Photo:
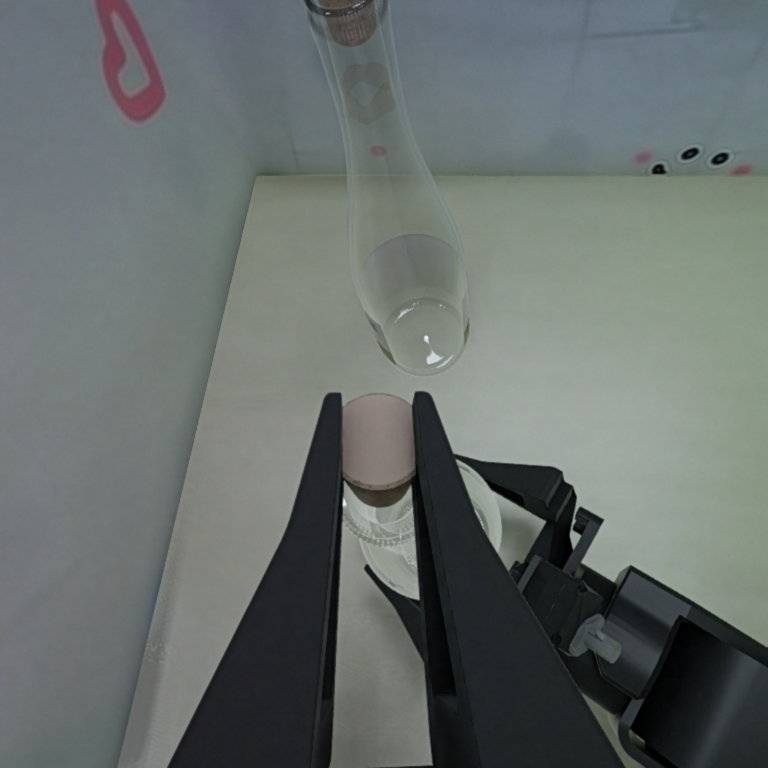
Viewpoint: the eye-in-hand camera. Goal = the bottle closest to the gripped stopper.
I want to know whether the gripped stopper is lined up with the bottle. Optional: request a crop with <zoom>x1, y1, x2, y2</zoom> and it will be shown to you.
<zoom>330, 390, 490, 550</zoom>
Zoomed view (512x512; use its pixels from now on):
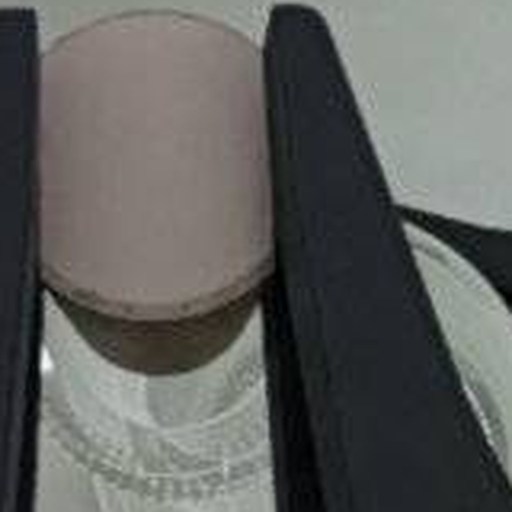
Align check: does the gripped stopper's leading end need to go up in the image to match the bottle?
no
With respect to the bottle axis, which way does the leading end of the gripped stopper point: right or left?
left
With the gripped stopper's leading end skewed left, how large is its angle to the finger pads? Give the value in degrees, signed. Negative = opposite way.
-3
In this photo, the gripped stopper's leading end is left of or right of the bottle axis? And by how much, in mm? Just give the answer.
left, 0.1 mm
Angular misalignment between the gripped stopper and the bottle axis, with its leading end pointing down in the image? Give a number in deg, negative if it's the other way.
7
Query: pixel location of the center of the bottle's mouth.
(165, 307)
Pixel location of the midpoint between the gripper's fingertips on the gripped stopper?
(151, 39)
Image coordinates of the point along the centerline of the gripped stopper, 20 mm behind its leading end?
(156, 212)
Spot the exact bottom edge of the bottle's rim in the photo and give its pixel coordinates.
(164, 438)
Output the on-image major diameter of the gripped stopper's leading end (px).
196 px
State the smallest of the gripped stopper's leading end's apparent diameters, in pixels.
190 px
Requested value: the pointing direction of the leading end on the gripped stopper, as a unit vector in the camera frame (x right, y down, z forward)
[0.01, 0.42, 0.91]
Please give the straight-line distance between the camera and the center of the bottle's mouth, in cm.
15.8 cm
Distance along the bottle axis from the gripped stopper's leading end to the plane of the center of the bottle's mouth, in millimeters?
Hard to tell from nearly end-on: about 0 to 15 mm. A look from the side would settle it.
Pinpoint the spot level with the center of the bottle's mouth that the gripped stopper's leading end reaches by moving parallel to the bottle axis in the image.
(164, 285)
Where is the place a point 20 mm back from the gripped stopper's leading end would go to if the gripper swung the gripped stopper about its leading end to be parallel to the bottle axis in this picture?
(117, 243)
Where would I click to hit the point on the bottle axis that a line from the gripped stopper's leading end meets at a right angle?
(161, 304)
